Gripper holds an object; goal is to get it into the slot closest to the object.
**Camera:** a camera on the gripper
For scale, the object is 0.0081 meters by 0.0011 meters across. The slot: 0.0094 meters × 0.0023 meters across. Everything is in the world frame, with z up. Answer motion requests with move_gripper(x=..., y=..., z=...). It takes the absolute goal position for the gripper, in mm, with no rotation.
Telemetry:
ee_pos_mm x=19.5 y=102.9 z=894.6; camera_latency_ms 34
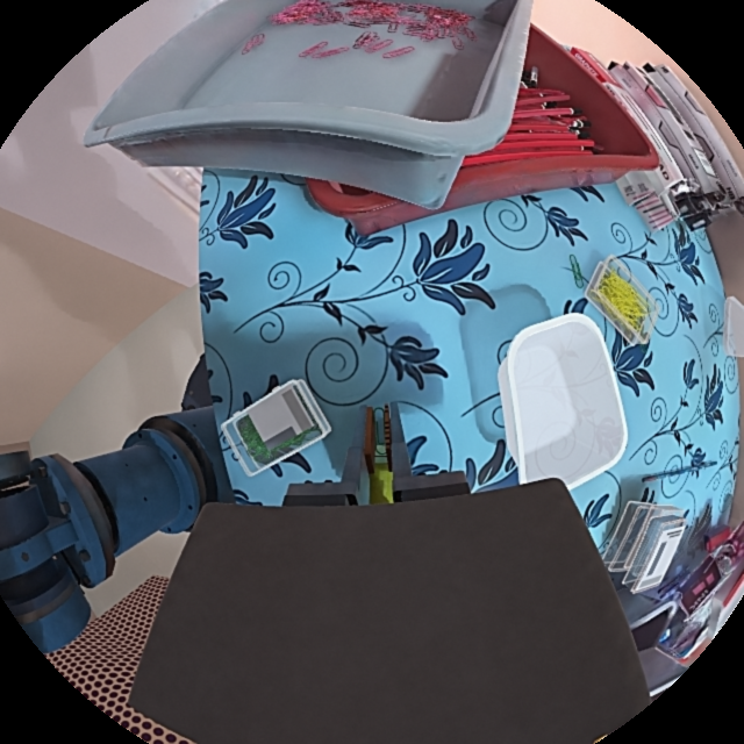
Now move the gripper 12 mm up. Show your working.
Now at x=19.5 y=102.9 z=894.6
Move by x=0.0 y=0.0 z=12.0
x: 19.5 + 0.0 = 19.5
y: 102.9 + 0.0 = 102.9
z: 894.6 + 12.0 = 906.6
Answer: move_gripper(x=19.5, y=102.9, z=906.6)
